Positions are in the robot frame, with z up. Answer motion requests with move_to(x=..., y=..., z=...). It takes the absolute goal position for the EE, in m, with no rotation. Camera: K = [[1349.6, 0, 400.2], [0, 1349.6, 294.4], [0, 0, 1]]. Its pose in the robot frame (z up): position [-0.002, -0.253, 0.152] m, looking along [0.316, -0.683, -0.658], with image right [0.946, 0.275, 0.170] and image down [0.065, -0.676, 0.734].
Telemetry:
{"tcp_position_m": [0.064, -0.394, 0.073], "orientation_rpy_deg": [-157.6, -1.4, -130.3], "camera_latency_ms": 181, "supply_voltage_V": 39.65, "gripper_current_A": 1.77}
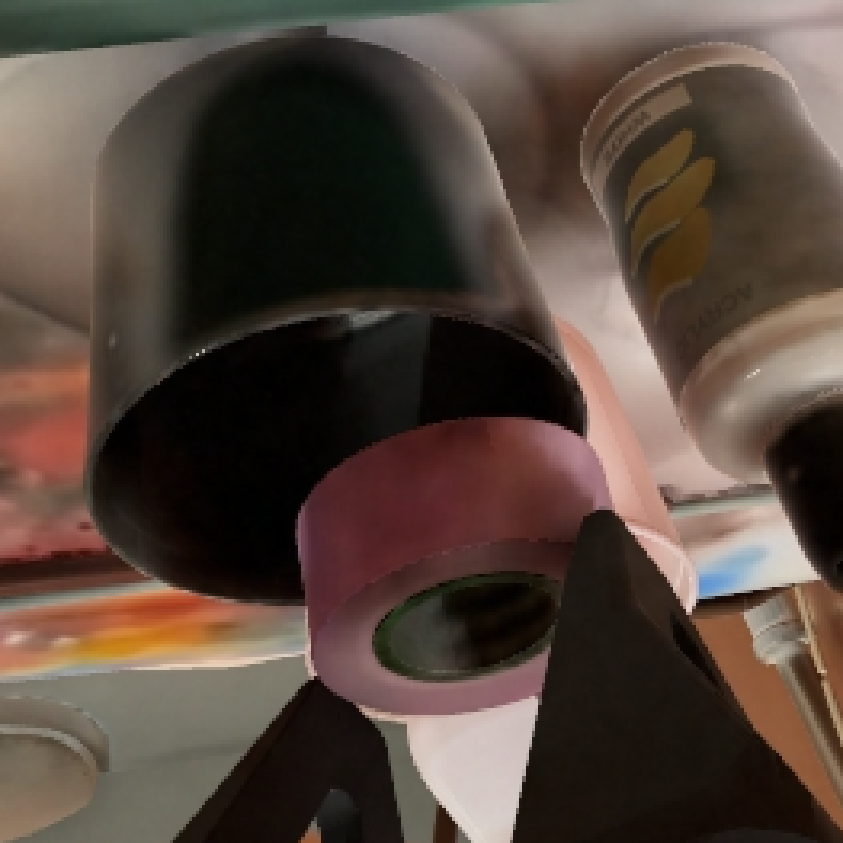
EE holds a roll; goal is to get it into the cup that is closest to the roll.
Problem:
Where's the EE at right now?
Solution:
[0.064, -0.394, 0.073]
